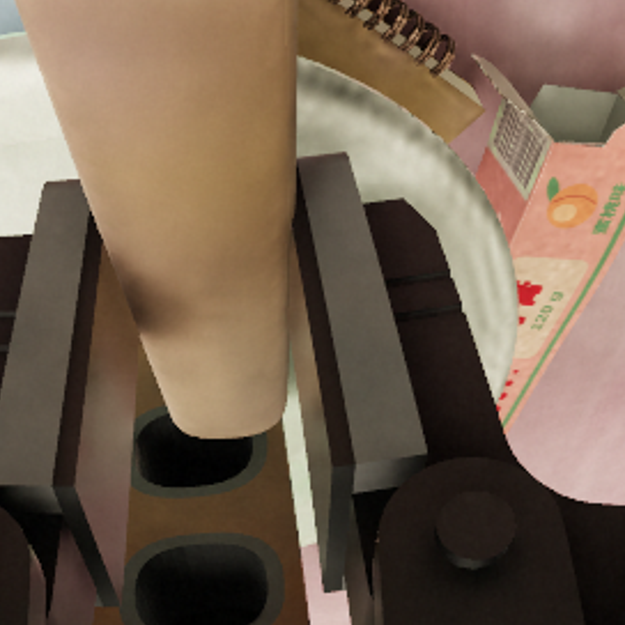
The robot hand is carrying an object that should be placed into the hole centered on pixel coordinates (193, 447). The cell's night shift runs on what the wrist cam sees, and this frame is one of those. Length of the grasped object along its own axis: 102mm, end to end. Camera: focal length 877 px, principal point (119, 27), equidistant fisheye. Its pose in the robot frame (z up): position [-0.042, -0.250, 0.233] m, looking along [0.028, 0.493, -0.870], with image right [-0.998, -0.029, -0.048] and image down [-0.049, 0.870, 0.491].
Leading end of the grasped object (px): (228, 399)
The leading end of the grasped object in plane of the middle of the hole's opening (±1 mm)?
No
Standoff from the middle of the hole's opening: 25.6 mm
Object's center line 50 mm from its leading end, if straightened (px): (173, 146)
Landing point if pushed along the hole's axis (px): (245, 481)
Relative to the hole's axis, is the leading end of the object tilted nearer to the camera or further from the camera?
Further
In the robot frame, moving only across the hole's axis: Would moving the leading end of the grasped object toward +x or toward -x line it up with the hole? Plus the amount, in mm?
+x, 8.8 mm
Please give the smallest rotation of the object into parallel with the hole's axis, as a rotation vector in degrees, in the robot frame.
[19, 5, 3]
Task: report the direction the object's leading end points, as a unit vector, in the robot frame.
[-0.17, 0.93, -0.34]
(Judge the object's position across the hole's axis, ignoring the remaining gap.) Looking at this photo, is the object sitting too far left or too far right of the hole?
It's sitting too far right.
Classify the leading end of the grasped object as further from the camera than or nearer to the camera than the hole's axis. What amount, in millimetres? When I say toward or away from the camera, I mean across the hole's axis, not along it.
Nearer, 10.0 mm
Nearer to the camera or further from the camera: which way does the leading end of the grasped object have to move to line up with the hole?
Further
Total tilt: 20°
